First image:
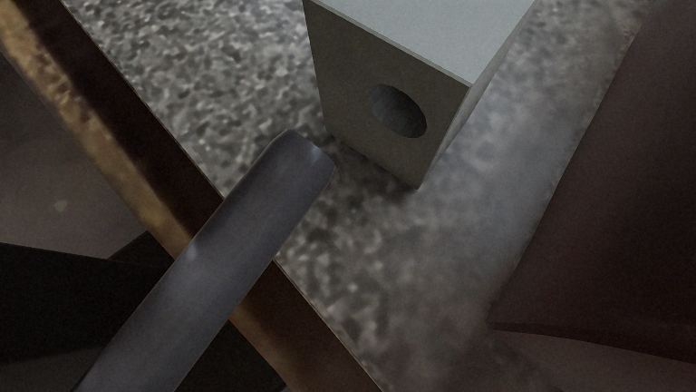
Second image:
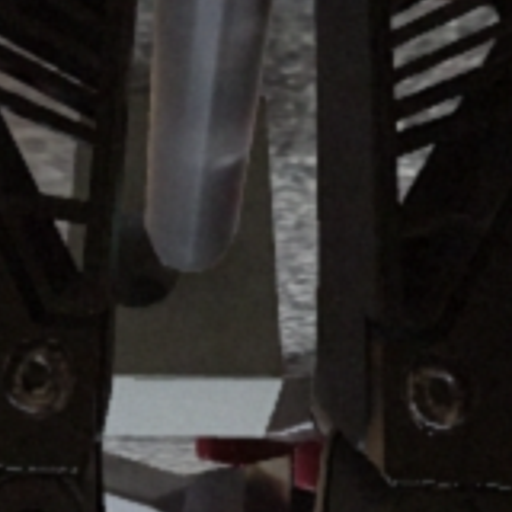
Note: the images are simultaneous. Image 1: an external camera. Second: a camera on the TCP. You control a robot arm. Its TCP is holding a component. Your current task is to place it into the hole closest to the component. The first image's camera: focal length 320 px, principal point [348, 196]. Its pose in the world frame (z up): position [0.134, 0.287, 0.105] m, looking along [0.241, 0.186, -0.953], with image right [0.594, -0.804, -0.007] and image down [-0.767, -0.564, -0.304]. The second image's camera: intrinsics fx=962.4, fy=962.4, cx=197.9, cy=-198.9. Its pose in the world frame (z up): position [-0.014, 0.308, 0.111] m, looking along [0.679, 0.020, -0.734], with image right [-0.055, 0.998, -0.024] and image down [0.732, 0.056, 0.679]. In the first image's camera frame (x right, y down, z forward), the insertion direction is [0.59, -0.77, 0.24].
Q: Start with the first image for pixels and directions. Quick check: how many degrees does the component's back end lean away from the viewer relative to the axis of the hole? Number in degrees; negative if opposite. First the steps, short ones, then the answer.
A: If it were straight, the component would be seen about 74° from end-on
It's seen about 81° from end-on
Its back end leans 81 - 74 = 7° away from the viewer, so its leading end points toward the viewer
=> 7
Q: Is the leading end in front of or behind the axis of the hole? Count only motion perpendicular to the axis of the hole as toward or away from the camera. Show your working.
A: The first image: leading end at [311, 148], hole at [395, 112]
The second image: leading end at [190, 233], hole at [136, 258]
Let g be the gap along the axis, d the offset away from the first image's camera, and s the offset to the right in the first image
s ≈ -10.1 mm
In the first image it looks 17.7 mm out along the axis: 0.86 g + 0.51 d + 0.04 s = 17.7
In the second image it looks 4.0 mm out along the axis: 0.37 g + 0.87 d + 0.32 s = 4.0
Solving: g = 21.6 mm, d = -0.9 mm
=> In front
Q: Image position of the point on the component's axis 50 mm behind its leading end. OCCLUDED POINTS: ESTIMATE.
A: [167, 334]
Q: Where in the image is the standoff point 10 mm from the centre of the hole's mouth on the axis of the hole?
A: [372, 141]
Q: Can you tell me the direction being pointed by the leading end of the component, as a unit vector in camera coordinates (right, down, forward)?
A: [0.59, -0.80, 0.12]
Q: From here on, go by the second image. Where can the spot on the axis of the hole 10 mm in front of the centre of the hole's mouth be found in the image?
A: [137, 236]
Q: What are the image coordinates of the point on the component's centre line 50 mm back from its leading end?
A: [209, 41]
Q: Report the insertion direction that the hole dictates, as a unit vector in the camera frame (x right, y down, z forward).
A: [-0.05, 0.73, 0.68]
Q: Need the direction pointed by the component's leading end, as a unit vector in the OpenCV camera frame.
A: [-0.06, 0.81, 0.58]
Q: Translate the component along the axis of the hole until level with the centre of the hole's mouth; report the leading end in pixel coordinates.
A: [184, 281]
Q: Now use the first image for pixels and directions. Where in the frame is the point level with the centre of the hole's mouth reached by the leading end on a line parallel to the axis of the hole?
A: [366, 84]
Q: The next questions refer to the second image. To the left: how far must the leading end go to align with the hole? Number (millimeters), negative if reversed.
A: 9.4
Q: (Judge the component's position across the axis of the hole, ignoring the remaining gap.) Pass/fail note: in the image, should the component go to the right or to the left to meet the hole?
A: To the left
